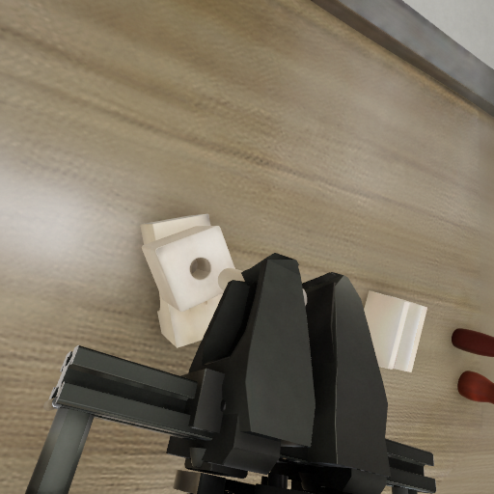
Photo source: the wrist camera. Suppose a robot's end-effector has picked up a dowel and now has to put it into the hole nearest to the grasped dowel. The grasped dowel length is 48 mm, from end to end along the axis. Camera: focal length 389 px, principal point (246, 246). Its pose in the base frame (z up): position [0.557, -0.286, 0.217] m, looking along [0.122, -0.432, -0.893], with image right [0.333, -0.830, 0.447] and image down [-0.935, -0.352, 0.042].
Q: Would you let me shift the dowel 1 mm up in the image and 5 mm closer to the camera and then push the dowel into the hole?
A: Yes. It's already straight, so go ahead.

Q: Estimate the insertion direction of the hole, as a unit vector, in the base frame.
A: [0.00, 0.00, -1.00]

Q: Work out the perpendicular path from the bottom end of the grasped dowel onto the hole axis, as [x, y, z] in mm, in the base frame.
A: [0.9, 4.8, 0.0]

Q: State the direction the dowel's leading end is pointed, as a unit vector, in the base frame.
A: [0.02, -0.03, -1.00]

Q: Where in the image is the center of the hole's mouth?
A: (200, 268)

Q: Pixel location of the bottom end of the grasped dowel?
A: (228, 279)

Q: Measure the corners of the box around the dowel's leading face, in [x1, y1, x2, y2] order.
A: [217, 267, 239, 291]

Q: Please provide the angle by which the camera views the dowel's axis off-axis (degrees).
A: 23.4

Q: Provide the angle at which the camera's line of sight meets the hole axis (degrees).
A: 20.6

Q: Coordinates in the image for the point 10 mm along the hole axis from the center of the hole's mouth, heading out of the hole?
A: (209, 271)

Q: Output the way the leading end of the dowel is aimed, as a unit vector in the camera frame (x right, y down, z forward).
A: [-0.42, -0.05, 0.91]

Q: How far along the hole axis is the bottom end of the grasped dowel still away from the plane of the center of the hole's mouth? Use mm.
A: 20 mm

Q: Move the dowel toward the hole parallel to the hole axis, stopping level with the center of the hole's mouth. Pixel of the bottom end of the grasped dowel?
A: (209, 274)

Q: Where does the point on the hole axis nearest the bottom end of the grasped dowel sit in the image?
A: (218, 273)
